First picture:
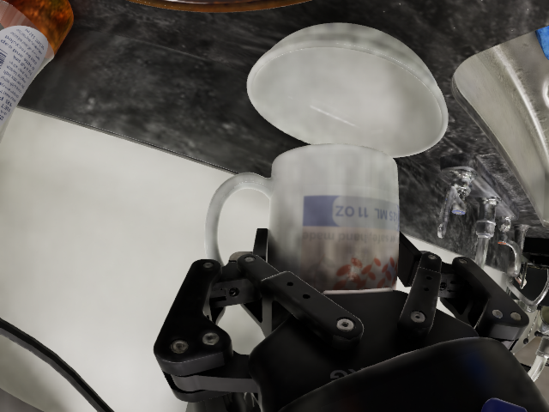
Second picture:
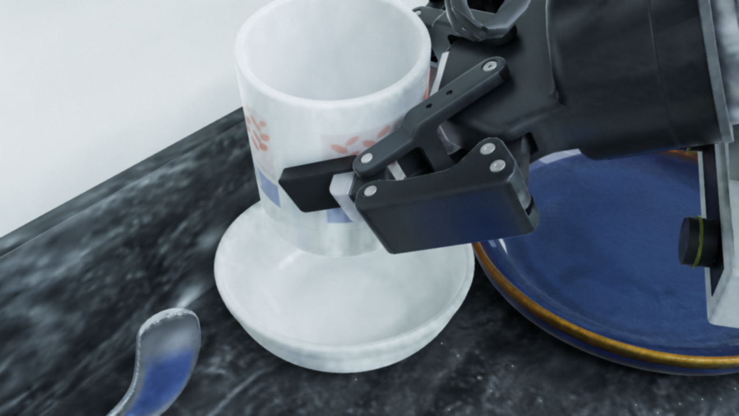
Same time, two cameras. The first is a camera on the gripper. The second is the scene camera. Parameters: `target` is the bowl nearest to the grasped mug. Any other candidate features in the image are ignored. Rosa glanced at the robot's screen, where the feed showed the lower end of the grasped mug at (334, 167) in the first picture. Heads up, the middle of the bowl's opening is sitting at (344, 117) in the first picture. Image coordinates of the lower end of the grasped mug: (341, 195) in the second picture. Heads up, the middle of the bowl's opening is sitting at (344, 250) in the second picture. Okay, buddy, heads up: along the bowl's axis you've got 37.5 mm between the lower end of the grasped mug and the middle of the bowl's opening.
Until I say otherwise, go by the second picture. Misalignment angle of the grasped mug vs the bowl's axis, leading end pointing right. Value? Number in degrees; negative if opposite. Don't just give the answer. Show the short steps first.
Leading end at (341, 195)
50 mm back along its center line: (337, 123)
If it were straight, that would be at (339, 109)
The difference has a component of 2.3 px left
At about 2.14 px/mm, that's 2.3 / 2.14 = 1.1 mm
Its rear end leans asin(1.1 / 50) = 1° that way, so its leading end points right
So: 1

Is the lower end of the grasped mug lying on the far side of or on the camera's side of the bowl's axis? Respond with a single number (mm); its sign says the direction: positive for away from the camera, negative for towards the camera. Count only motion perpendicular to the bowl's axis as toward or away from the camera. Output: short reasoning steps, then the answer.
The second picture: leading end at (341, 195), bowl at (344, 250)
The first picture: leading end at (334, 167), bowl at (344, 117)
Let g be the gap along the axis, d the offset away from the second picture's camera, and s the offset to the right in the second picture
s ≈ -1.1 mm
In the second picture it looks 28.5 mm out along the axis: 0.76 g + 0.65 d = 28.5
In the first picture it looks 0.3 mm across the axis (right is positive): -0.99 d - 0.15 s = 0.3
Solving: g = 37.6 mm, d = -0.1 mm
So: -0.1

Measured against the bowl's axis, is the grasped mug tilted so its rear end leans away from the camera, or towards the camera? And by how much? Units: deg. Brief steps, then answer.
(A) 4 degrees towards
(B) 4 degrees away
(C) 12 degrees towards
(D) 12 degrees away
Leading end at (341, 195)
50 mm back along its center line: (337, 123)
If it were straight, that would be at (339, 109)
The difference has a component of 11.3 px towards the camera
At about 1.06 px/mm, that's 11.3 / 1.06 = 10.7 mm
Its rear end leans asin(10.7 / 50) = 12° that way, so its leading end points away from the camera
So: C
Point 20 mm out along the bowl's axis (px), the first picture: (339, 142)
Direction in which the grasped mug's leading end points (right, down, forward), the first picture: [0.06, -0.99, 0.15]
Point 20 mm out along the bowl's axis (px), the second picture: (344, 222)
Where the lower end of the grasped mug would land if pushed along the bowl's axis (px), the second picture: (342, 251)
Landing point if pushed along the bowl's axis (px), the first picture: (345, 118)
